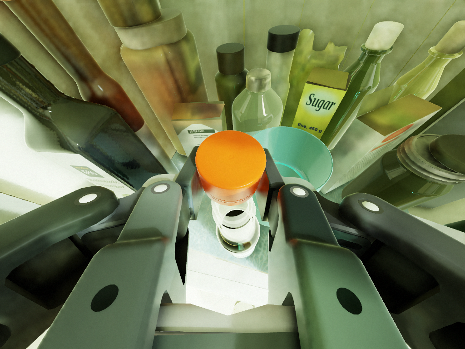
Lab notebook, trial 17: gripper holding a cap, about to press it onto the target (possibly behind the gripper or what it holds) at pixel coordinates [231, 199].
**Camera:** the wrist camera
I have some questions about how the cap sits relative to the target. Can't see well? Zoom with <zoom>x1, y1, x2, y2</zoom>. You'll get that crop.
<zoom>160, 130, 300, 270</zoom>
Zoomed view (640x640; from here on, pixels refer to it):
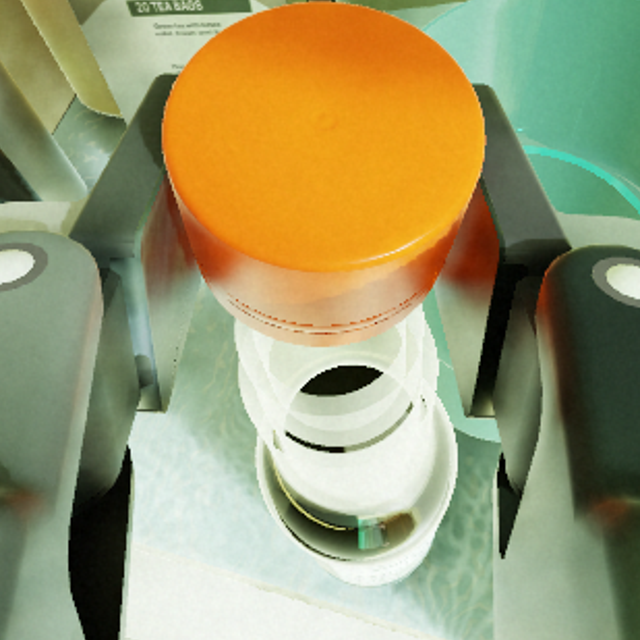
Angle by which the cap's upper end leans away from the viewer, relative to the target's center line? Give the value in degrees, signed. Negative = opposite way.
-5
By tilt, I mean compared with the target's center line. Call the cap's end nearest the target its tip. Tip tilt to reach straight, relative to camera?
5° toward the camera.
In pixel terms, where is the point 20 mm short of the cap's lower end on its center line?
(324, 132)
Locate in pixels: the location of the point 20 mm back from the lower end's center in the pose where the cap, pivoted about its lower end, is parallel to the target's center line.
(302, 120)
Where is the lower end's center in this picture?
(320, 223)
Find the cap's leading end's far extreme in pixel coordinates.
(301, 119)
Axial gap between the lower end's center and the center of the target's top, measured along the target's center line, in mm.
14 mm
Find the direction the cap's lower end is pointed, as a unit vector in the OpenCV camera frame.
[-0.03, 0.47, 0.88]
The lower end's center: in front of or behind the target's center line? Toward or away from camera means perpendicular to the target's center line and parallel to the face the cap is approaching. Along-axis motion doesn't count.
behind
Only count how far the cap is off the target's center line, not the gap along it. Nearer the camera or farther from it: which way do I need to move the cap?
Nearer the camera.
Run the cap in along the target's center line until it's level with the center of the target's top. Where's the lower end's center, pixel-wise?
(329, 275)
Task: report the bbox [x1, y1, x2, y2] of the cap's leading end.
[193, 119, 447, 347]
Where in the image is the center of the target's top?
(328, 319)
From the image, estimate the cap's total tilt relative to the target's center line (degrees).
8°
